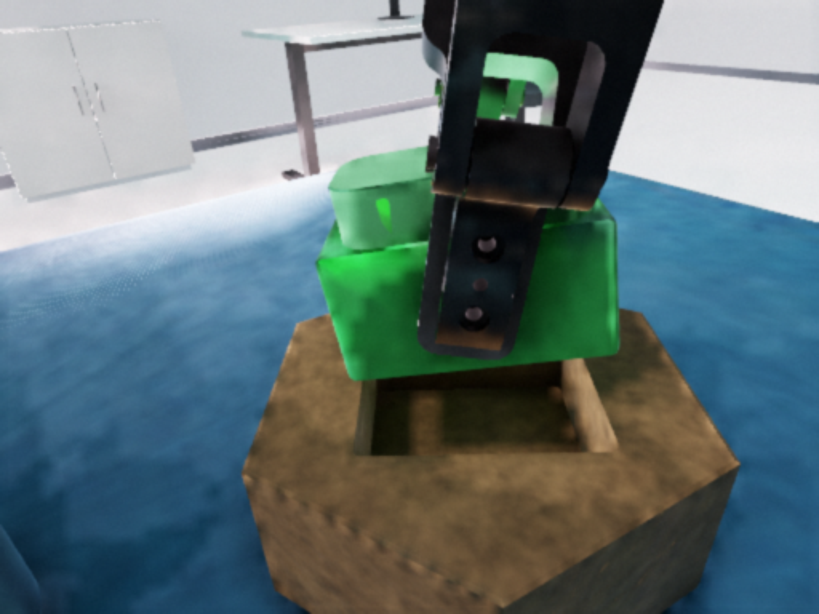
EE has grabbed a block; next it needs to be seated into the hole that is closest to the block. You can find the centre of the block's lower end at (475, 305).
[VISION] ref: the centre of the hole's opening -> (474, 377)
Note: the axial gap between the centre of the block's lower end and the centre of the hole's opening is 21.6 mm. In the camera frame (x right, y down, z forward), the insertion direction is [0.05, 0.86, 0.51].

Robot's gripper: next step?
Swing the block's upper end 8° right, pivoting on its bottom. Turn it 3° counterclockwise, as seen from its upper end. Move the block 7 mm closer to the camera. Then guide it straight in.
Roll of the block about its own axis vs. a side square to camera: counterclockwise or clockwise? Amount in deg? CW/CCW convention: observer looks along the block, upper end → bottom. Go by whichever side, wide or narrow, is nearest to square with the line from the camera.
clockwise, 3°
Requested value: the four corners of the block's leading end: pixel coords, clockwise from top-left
(376, 271), (574, 245), (621, 355), (347, 383)
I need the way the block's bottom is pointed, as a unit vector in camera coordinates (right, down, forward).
[0.18, 0.85, 0.50]
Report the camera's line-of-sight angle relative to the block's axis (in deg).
59°
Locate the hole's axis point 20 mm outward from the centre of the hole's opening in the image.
(475, 322)
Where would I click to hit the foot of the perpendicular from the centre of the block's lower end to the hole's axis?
(475, 317)
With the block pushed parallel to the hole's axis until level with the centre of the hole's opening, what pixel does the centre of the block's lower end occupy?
(474, 364)
